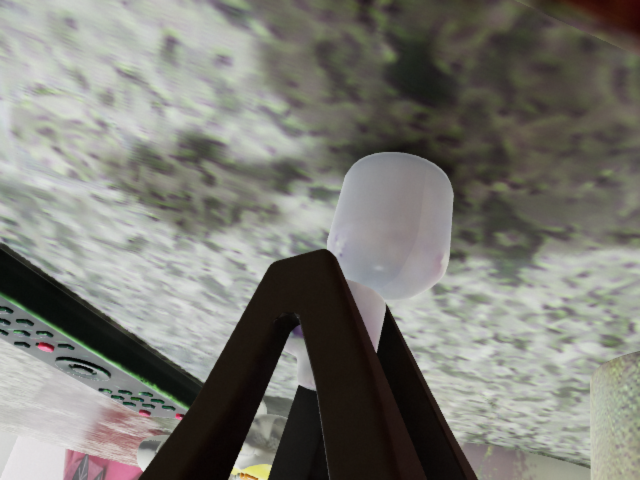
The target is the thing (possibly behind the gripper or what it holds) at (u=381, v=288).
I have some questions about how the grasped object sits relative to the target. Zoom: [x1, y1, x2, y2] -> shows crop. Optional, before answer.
[160, 170, 470, 480]
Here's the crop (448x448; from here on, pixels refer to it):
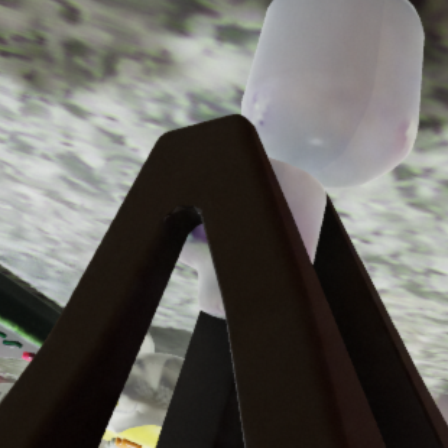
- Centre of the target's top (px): [319, 171]
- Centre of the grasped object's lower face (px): [253, 178]
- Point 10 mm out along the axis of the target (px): [309, 227]
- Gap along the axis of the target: 7.9 mm
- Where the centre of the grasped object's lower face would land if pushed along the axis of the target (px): [262, 133]
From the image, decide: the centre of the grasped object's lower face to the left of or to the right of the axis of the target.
Left
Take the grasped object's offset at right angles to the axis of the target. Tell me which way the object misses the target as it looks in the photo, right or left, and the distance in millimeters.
Left, 10.0 millimeters
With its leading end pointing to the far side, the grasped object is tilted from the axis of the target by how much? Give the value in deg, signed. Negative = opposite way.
-5
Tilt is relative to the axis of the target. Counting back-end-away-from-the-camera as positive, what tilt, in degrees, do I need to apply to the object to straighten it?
-5 degrees
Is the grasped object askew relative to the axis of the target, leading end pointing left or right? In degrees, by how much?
0 deg
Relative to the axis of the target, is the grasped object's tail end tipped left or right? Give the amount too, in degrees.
0 deg
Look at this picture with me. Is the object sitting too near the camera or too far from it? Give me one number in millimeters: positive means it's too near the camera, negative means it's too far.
+9.3 mm
